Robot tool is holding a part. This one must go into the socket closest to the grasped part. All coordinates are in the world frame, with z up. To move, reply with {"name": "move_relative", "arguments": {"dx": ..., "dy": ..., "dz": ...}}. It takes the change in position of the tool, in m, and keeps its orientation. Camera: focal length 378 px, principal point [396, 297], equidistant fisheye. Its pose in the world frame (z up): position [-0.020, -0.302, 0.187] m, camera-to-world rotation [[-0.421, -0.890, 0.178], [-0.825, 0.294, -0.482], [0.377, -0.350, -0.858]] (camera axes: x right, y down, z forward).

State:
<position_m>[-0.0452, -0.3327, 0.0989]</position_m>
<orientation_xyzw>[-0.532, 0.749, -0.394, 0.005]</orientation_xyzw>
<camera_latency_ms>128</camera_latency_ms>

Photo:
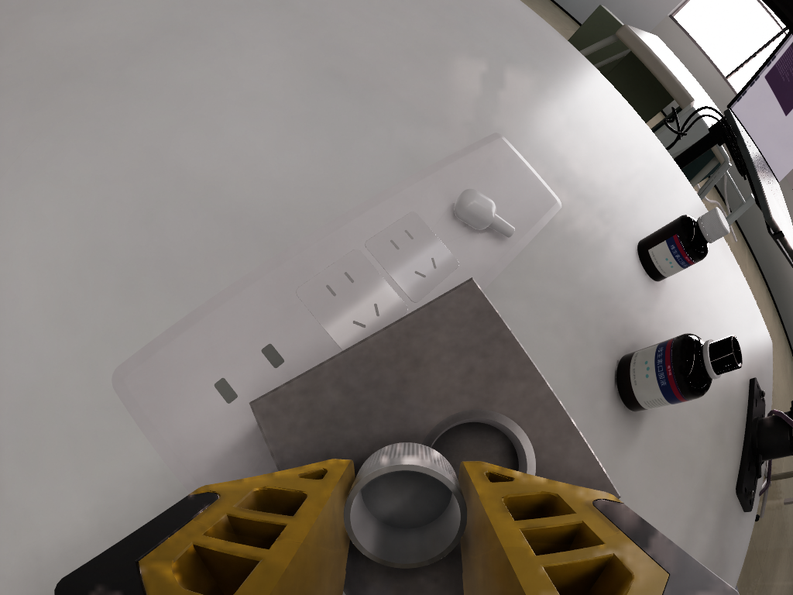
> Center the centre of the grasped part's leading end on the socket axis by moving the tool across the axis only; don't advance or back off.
{"name": "move_relative", "arguments": {"dx": -0.0036, "dy": -0.0175, "dz": 0.0090}}
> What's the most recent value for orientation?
[-0.532, 0.749, -0.394, 0.005]
